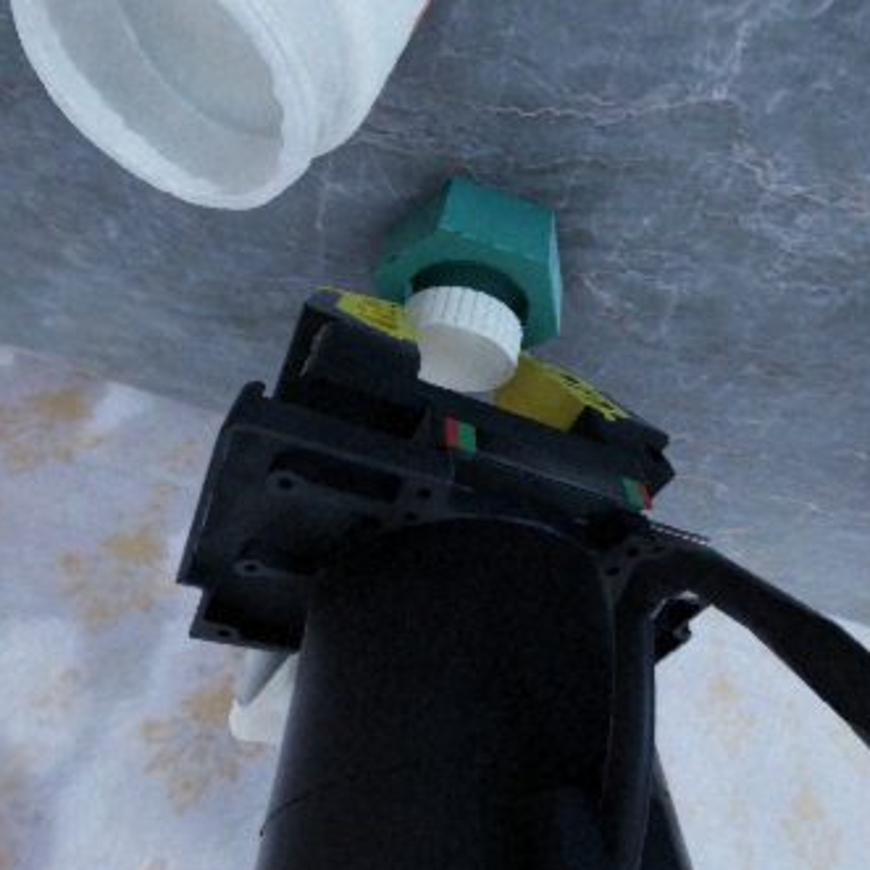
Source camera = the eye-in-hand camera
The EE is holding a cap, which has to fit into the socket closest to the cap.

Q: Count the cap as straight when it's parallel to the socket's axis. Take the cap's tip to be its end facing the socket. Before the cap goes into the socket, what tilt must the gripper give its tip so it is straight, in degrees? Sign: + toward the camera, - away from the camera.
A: -5.4°
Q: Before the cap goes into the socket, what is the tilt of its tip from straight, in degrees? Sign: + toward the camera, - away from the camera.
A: +5.4°
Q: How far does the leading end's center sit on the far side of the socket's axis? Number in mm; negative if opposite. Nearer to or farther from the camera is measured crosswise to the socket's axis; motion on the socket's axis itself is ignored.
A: 6.9
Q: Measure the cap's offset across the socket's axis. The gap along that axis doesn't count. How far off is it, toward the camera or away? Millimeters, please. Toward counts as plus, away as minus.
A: -6.9 mm
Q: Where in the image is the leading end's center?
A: (462, 326)
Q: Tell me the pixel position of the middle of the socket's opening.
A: (466, 307)
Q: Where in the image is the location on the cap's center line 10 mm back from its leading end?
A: (456, 349)
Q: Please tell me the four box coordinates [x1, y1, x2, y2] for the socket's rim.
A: [405, 260, 529, 347]
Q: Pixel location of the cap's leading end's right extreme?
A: (520, 339)
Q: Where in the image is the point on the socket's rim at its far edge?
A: (458, 345)
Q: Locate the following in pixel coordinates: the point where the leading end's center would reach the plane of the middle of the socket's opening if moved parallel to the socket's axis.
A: (463, 320)
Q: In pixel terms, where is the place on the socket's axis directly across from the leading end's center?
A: (465, 313)
